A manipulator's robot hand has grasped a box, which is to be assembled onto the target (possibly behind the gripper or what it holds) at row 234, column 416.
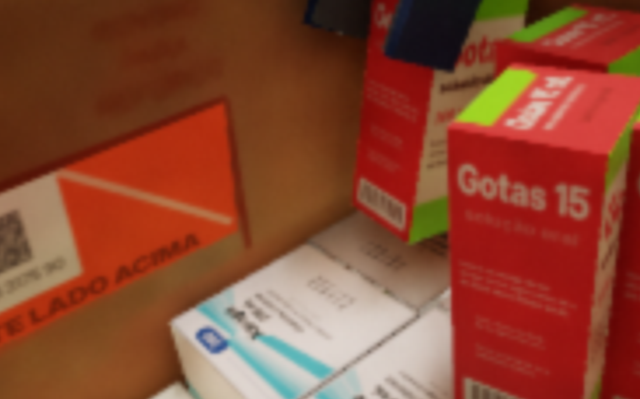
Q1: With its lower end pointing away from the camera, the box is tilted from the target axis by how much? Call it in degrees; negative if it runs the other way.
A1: -5

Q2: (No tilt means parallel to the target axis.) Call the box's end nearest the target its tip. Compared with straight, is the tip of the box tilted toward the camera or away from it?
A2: The tip is tilted 5° toward the camera.

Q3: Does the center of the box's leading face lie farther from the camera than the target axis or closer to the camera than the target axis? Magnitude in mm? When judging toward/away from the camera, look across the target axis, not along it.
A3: Hard to tell from this view: somewhere between 6 mm closer and 5 mm farther. A closer look or another angle would help.

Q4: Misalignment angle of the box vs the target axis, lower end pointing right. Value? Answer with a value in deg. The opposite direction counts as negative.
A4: -10

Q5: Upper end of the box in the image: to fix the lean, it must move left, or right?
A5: left
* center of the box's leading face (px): [417, 211]
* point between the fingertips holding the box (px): [375, 43]
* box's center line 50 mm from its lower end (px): [435, 89]
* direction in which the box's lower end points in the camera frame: [-0.04, 0.90, 0.43]
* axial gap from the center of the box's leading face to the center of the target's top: 12 mm
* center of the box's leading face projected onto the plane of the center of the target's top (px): [418, 236]
